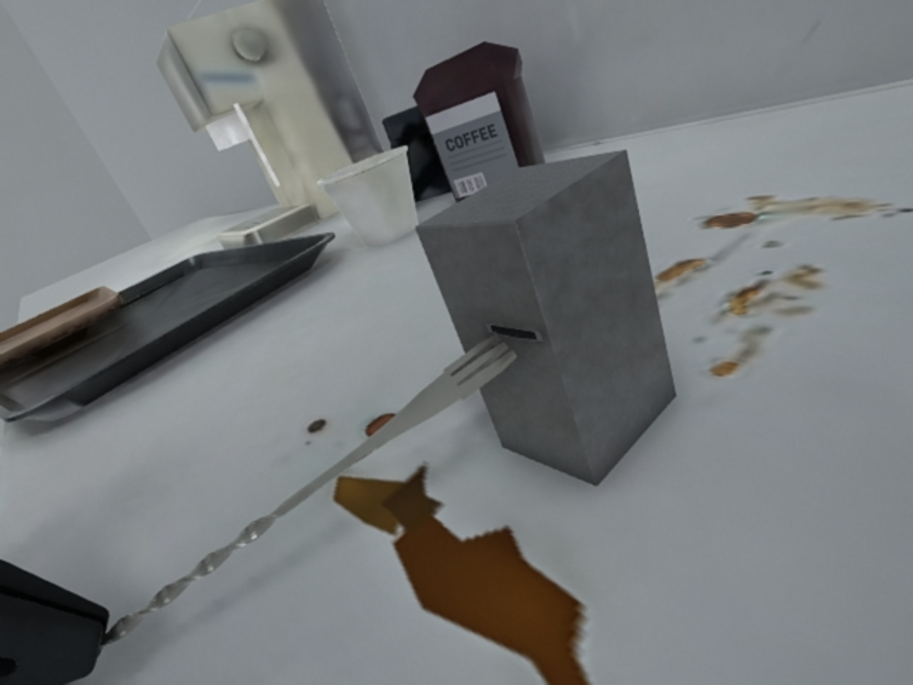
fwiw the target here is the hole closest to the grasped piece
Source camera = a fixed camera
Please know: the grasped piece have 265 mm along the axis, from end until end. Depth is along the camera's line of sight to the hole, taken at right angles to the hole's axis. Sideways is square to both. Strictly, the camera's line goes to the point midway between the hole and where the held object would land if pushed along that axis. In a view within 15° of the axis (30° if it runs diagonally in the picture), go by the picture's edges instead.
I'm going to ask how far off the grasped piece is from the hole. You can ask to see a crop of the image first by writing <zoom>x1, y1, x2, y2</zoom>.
<zoom>350, 270, 660, 580</zoom>
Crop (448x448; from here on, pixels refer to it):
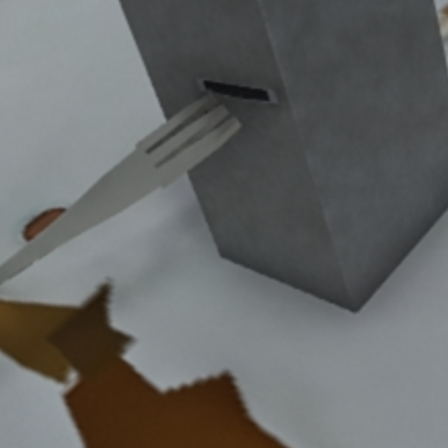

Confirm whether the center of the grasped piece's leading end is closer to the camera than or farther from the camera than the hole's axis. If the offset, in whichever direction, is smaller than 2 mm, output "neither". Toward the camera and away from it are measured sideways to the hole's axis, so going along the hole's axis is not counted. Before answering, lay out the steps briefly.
Leading end at [225, 108], hole at [235, 91]
Gap along the axis ≈ 4.9 mm
Pushed straight in, it lands at [243, 94]
Its miss has a component of 4.6 px closer to the camera
Scale that way ≈ 3.15 px/mm
Offset = 4.6 / 3.15 = 1.5 mm
Answer: neither

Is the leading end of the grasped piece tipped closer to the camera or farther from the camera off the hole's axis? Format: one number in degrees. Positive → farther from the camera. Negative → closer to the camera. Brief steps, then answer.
If it were straight, the grasped piece would be seen about 57° from end-on
It's seen about 84° from end-on
Its back end leans 84 - 57 = 27° farther from the camera, so its leading end points closer to the camera
Answer: -27

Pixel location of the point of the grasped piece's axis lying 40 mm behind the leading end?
[41, 242]

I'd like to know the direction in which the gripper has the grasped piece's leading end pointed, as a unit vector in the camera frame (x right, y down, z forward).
[0.81, -0.58, 0.02]

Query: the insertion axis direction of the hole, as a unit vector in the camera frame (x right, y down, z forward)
[0.70, -0.52, 0.48]
